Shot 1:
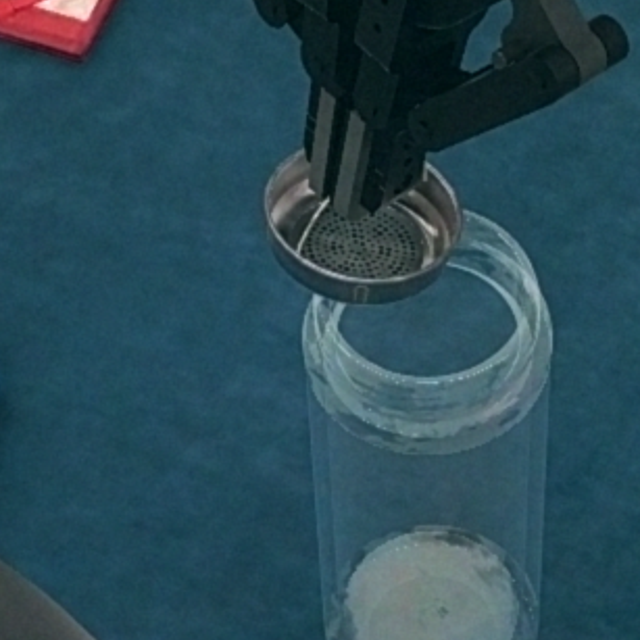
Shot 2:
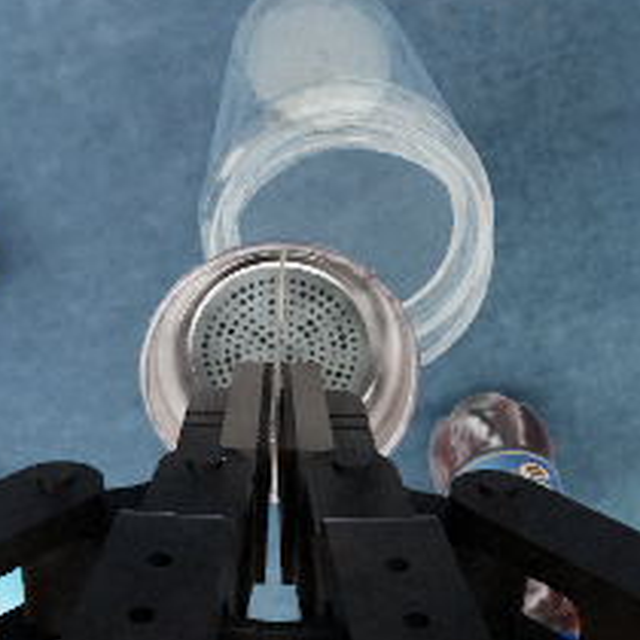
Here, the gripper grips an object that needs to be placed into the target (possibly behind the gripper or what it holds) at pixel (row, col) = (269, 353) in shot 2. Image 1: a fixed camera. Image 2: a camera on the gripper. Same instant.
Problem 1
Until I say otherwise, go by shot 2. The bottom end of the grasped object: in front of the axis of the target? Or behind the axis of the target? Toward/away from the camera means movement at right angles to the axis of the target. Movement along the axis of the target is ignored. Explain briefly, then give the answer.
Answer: Shot 2: leading end at [279, 352], target at [353, 269]
Shot 1: leading end at [356, 248], target at [426, 292]
Let g be the gap along the axis, d the offset away from shot 2's camera, and s the offset to the right in shot 2
s ≈ -16.4 mm
In shot 2 it looks 13.6 mm out along the axis: 0.46 g + 0.88 d + 0.08 s = 13.6
In shot 1 it looks 11.7 mm out along the axis: 0.56 g - 0.65 d - 0.51 s = 11.7
Solving: g = 15.9 mm, d = 8.6 mm
Answer: behind

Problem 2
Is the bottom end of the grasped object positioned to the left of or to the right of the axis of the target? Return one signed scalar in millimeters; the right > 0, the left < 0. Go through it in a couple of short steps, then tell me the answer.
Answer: Leading end at [279, 352], target at [353, 269]
Gap along the axis ≈ 15.7 mm
Pushed straight in, it lands at [279, 312]
Its miss has a component of 78.3 px to the left
Scale that way ≈ 4.78 px/mm
Offset = 78.3 / 4.78 = 16.4 mm
Answer: -16.4

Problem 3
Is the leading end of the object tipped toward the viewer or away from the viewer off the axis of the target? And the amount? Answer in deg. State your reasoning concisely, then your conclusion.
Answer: If it were straight, the object would be seen about 32° from end-on
It's seen about 20° from end-on
Its back end leans 32 - 20 = 12° toward the viewer, so its leading end points away from the viewer
Answer: away, 12°
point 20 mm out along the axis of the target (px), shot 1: [426, 249]
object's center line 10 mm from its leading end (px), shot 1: [361, 221]
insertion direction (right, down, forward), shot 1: [0.01, 0.55, 0.84]
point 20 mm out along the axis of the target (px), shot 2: [362, 317]
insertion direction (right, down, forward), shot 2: [0.01, -0.53, 0.85]
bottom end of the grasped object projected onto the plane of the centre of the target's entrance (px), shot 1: [357, 282]

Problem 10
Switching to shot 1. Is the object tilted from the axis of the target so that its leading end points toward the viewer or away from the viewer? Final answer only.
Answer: toward
